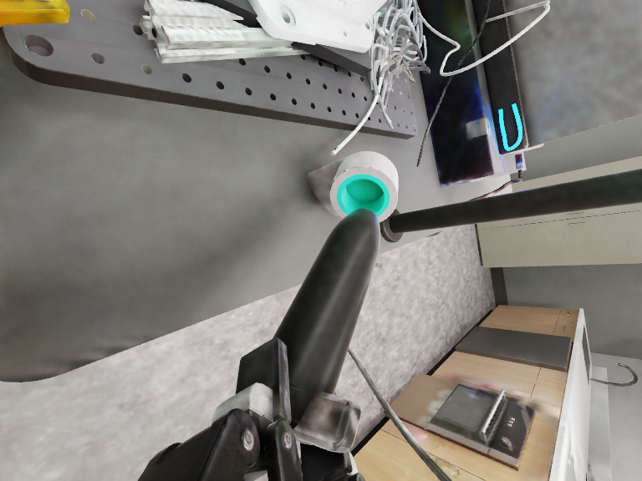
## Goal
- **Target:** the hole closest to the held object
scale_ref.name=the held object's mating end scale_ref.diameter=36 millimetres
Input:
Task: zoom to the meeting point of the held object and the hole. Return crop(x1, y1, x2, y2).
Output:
crop(260, 80, 530, 350)
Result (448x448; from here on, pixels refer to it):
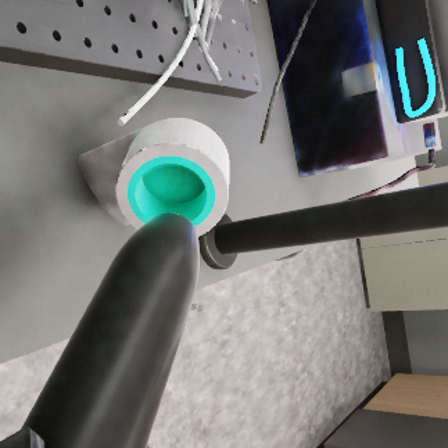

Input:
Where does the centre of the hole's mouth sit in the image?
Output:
(170, 196)

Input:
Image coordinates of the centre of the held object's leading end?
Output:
(173, 231)

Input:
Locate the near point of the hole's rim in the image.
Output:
(176, 164)

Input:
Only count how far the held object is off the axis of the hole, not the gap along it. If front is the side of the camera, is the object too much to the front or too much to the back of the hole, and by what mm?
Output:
Too much to the back, 3.2 mm.

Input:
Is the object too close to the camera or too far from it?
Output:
Too far

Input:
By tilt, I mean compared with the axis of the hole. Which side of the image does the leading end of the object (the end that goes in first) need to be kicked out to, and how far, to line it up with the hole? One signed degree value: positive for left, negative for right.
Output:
8°

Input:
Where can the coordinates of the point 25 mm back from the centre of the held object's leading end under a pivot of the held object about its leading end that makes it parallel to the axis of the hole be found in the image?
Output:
(167, 263)

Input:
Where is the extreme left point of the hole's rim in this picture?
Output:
(135, 190)

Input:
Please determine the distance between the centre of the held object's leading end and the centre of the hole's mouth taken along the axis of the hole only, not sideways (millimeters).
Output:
26.9

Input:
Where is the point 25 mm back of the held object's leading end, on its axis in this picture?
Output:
(158, 265)

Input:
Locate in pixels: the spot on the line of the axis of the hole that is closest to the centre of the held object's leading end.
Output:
(164, 224)

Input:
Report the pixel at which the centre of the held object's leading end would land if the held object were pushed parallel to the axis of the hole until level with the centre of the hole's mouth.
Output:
(178, 203)

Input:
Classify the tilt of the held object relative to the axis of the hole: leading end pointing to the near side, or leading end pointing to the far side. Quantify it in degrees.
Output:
5° to the near side

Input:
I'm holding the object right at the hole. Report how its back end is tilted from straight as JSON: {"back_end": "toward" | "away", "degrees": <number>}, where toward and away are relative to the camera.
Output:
{"back_end": "away", "degrees": 5}
